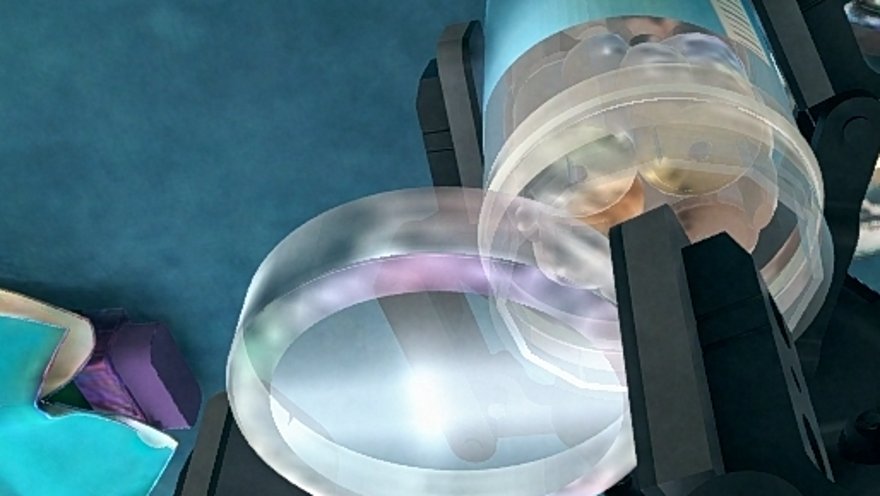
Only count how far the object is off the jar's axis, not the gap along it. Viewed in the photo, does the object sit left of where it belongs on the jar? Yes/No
Yes
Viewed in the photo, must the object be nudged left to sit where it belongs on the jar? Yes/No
No
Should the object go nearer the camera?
No
